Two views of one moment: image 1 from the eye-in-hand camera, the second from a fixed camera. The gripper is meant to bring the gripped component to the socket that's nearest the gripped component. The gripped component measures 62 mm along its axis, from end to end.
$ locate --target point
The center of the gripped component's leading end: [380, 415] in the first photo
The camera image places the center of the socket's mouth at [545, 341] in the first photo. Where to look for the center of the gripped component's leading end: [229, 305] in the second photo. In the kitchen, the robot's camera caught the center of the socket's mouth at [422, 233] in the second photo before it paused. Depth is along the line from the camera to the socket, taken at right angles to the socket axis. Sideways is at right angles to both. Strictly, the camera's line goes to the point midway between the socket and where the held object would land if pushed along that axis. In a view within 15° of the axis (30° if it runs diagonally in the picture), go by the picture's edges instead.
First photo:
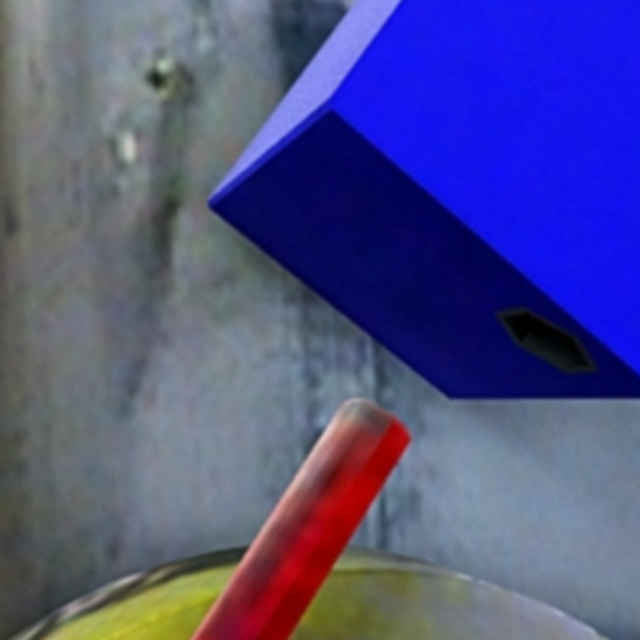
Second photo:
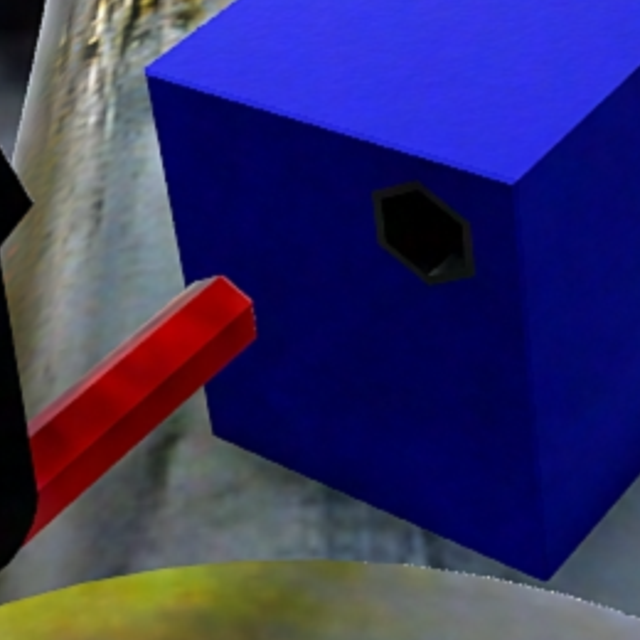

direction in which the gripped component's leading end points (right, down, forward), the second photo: [0.66, -0.48, 0.58]
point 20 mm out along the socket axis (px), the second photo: [279, 365]
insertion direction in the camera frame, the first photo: [0.55, -0.81, 0.20]
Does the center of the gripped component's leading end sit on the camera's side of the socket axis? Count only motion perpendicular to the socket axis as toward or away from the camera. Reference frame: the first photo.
yes
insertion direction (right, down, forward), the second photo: [0.67, -0.49, 0.56]
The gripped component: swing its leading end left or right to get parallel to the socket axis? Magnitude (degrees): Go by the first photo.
right, 1°
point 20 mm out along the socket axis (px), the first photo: [431, 521]
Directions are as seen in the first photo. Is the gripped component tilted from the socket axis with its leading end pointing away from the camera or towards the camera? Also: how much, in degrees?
away, 1°
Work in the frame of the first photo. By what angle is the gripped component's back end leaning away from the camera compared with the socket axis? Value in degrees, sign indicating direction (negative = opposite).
-1
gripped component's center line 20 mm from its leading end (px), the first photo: [257, 611]
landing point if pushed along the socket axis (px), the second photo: [335, 213]
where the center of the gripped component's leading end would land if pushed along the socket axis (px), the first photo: [469, 281]
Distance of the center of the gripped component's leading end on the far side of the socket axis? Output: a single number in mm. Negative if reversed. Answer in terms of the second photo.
6.8
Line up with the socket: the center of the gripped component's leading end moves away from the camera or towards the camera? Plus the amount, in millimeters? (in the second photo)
towards, 6.8 mm
